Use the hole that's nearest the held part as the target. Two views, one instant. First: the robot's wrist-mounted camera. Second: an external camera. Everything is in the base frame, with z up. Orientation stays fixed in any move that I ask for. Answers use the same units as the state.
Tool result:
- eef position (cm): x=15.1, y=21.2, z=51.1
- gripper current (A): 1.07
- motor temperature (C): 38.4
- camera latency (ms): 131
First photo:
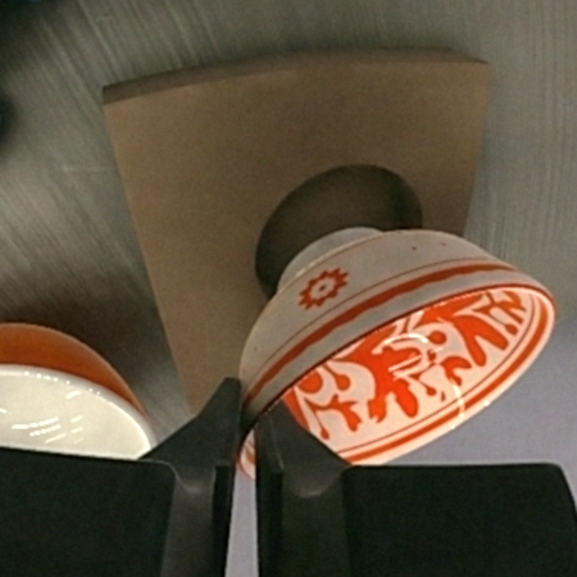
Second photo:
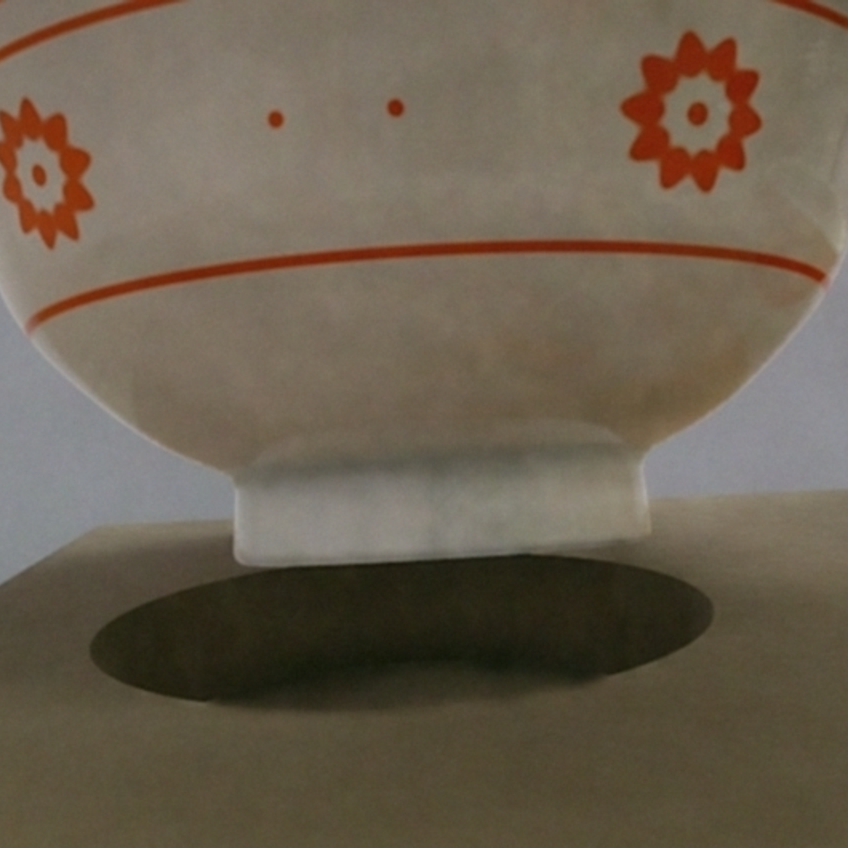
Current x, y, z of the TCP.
x=15.1, y=21.2, z=51.1

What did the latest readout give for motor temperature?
38.4 C
